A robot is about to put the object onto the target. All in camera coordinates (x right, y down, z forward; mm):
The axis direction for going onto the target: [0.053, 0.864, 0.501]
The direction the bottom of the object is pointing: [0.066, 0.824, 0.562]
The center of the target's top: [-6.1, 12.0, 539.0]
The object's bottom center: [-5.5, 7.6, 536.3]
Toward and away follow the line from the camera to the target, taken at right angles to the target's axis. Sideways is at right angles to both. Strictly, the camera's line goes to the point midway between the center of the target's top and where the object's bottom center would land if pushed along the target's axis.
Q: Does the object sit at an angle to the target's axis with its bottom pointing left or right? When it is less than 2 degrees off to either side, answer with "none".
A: none
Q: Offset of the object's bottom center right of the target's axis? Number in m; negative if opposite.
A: 0.0008
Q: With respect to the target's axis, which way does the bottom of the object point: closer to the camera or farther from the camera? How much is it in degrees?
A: farther, 4 degrees
